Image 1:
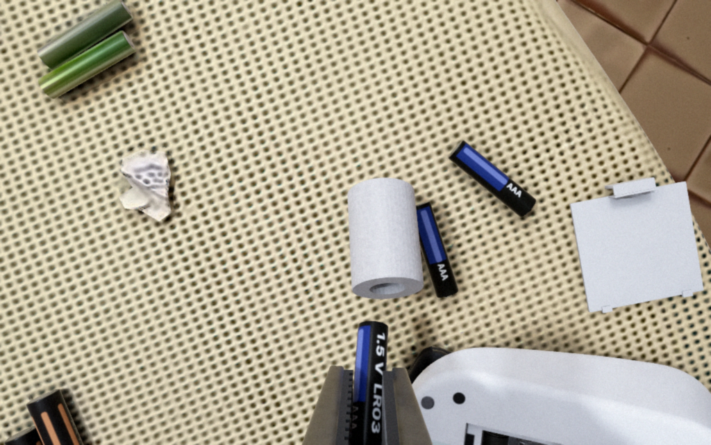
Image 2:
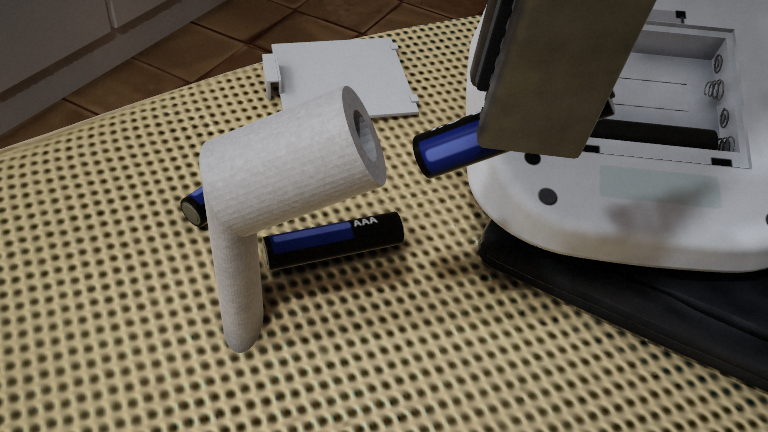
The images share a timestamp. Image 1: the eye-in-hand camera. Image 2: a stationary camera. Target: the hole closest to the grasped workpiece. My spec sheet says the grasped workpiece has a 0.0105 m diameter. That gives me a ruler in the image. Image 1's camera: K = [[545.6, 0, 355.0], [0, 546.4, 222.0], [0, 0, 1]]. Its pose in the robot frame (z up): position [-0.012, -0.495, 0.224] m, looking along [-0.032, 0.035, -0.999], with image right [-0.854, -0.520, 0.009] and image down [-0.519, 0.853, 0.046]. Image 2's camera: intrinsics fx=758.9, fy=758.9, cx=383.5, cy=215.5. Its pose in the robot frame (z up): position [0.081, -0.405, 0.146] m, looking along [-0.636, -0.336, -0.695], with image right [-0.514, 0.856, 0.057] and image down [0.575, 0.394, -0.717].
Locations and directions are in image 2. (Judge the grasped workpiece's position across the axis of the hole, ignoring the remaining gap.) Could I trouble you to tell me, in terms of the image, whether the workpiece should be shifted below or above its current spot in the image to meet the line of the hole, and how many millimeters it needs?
Above, 9.4 mm
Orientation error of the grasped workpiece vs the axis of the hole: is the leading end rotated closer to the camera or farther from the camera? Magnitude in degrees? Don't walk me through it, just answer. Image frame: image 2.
Farther, 9.0°
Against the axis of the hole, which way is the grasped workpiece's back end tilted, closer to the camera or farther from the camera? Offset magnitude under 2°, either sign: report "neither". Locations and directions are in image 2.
Closer
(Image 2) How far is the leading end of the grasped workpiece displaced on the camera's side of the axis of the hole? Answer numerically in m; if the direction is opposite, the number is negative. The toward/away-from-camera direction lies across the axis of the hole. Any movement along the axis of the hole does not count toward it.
-0.0003
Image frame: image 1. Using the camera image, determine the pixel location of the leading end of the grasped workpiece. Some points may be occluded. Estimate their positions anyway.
(373, 324)
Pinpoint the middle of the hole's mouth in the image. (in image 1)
(387, 288)
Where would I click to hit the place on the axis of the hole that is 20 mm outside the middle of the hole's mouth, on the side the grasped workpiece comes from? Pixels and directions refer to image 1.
(392, 347)
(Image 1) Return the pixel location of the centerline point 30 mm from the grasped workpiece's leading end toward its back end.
(367, 414)
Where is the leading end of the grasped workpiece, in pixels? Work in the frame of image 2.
(421, 157)
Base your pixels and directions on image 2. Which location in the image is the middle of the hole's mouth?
(365, 135)
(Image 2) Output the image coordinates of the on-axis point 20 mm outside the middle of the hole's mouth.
(446, 104)
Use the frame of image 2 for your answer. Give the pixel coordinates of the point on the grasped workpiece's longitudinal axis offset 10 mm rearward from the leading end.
(461, 143)
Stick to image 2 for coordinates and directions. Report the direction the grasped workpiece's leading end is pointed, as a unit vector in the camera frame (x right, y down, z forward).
[-0.87, 0.29, 0.40]
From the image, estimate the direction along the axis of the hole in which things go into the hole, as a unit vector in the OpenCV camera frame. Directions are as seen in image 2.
[-0.91, 0.32, 0.25]
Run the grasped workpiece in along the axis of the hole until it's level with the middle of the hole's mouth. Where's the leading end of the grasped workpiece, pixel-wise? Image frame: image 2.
(379, 173)
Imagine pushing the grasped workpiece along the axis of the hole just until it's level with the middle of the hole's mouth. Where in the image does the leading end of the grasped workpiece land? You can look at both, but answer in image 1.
(371, 295)
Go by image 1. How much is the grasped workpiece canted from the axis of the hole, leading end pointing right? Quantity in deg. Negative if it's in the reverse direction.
+6.9
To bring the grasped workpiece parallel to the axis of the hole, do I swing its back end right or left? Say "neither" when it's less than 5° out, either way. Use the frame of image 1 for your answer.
Right
